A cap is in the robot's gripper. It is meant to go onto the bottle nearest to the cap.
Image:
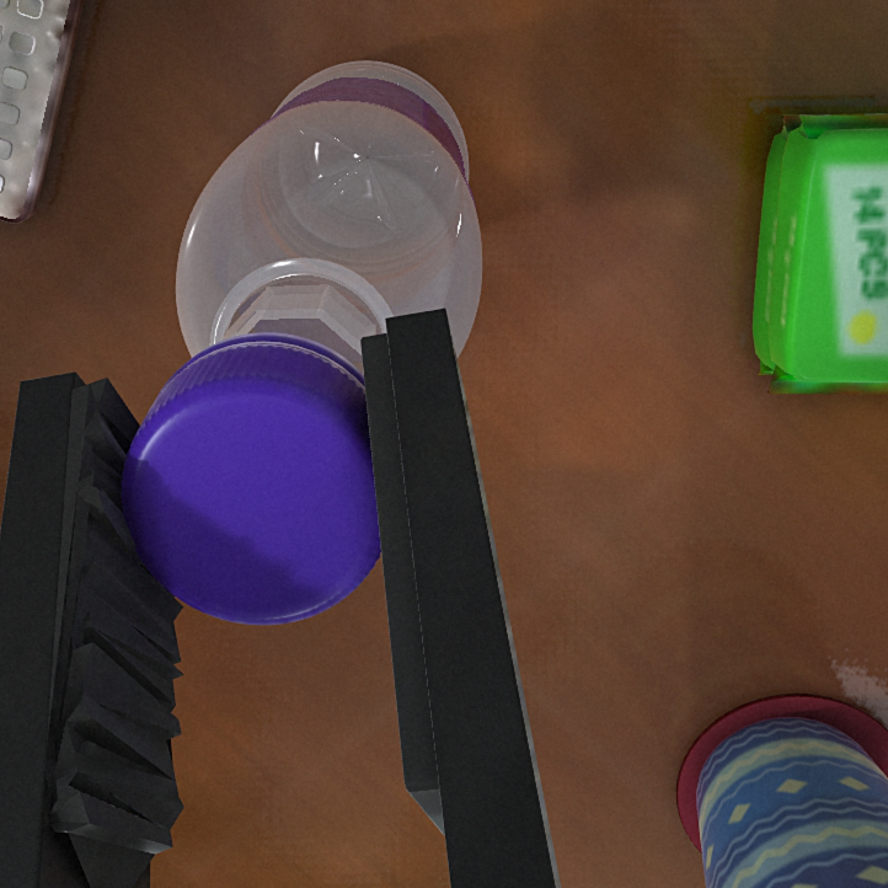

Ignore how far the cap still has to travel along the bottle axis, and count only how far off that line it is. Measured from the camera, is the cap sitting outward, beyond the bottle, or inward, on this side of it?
Inward
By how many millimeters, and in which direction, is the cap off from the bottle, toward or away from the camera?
2 mm toward the camera
